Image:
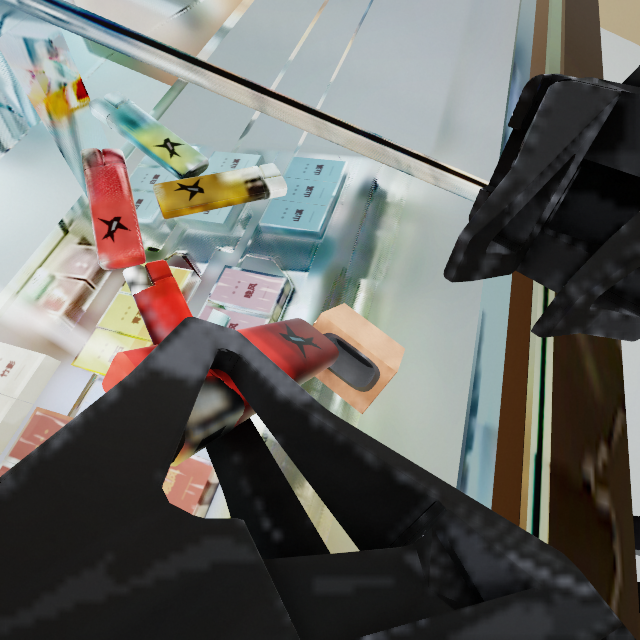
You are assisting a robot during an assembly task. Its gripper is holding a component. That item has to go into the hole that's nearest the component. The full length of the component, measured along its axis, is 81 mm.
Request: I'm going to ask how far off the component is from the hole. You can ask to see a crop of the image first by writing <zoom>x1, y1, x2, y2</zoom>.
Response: <zoom>160, 230, 420, 490</zoom>
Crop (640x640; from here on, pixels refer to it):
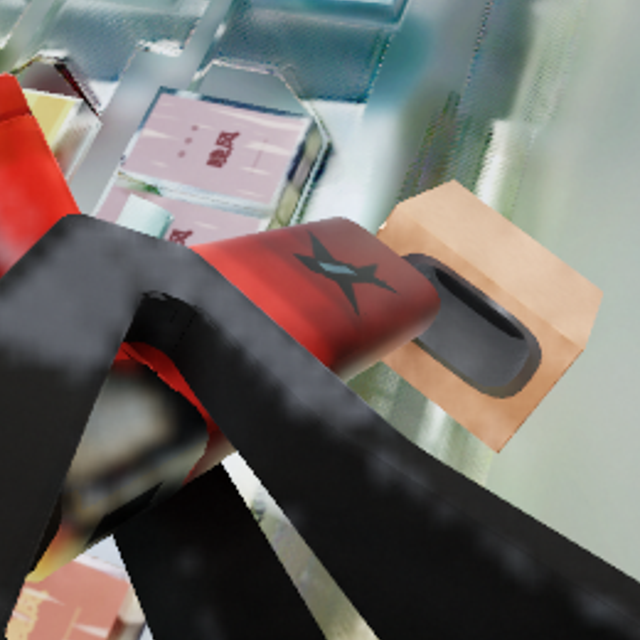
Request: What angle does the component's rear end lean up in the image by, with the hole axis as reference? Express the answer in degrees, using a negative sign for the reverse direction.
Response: 3
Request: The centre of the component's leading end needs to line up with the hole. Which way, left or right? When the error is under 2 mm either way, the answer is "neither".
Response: right
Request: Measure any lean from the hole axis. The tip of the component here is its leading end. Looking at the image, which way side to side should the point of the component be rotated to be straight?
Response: Left
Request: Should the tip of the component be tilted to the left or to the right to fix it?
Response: The tip should be tilted to the left.
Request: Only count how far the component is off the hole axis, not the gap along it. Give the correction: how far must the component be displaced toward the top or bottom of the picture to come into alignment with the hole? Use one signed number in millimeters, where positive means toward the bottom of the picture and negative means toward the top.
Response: +11.7 mm
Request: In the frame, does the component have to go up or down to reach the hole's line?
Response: It has to go down in the frame.
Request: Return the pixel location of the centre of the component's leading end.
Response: [379, 273]
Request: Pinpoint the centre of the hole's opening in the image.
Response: [457, 325]
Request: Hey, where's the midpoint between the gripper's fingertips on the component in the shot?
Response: [99, 289]
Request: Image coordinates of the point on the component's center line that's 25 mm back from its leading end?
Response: [306, 302]
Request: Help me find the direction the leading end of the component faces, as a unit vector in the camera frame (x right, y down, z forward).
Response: [0.37, -0.09, 0.93]
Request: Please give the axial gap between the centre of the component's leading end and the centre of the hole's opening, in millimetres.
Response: 14.8
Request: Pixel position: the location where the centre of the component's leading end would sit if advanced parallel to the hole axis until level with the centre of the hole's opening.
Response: [407, 256]
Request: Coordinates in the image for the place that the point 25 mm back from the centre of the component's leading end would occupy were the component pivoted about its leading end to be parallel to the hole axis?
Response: [317, 313]
